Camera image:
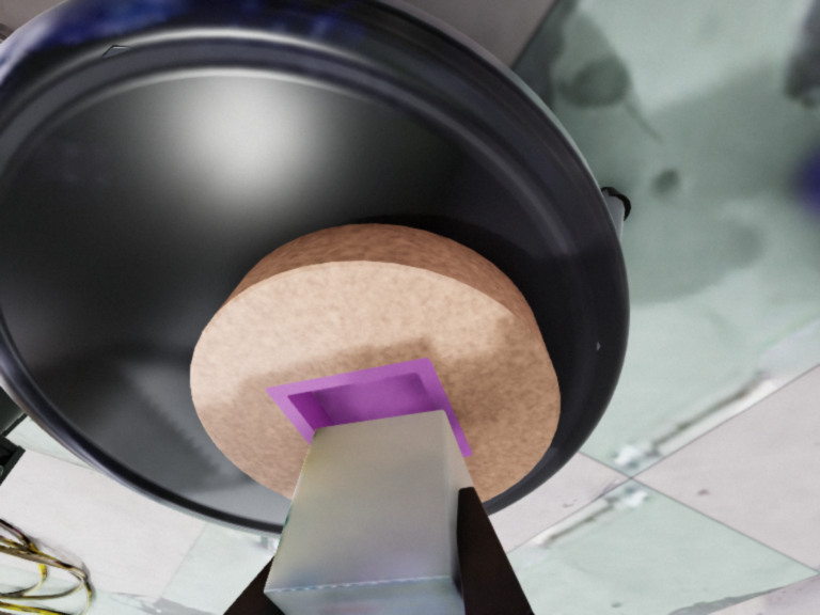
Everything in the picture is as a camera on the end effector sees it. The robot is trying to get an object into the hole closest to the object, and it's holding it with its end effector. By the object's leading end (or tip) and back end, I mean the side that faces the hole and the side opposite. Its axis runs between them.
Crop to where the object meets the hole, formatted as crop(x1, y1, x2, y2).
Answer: crop(190, 185, 620, 615)
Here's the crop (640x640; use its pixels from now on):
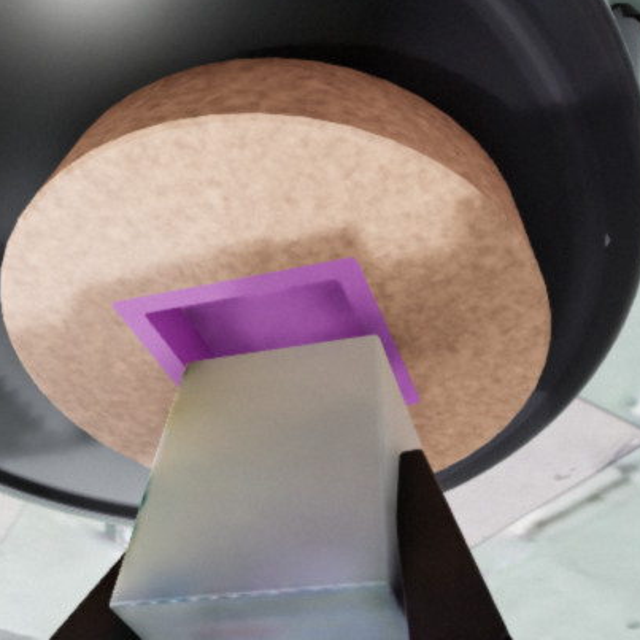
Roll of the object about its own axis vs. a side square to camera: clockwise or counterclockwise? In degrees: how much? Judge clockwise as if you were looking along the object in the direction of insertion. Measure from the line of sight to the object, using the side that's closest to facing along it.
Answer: 21° counterclockwise
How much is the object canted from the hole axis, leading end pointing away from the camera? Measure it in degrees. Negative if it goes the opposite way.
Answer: 4
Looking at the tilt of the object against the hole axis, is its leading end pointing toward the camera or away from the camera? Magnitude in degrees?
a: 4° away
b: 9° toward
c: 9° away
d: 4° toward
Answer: a
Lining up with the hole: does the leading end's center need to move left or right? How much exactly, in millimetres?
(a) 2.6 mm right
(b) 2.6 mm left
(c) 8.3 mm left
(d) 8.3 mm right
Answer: c
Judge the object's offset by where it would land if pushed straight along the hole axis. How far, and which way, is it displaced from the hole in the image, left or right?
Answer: 8.3 mm right
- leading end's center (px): (308,405)
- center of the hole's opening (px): (273,355)
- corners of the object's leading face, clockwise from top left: (187,361), (381,325), (421,445), (248,470)
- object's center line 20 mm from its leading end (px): (299,501)
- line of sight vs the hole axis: 50°
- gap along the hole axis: 11.6 mm
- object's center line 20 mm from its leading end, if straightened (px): (300,505)
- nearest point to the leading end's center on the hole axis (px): (266,401)
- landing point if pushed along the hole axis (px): (312,358)
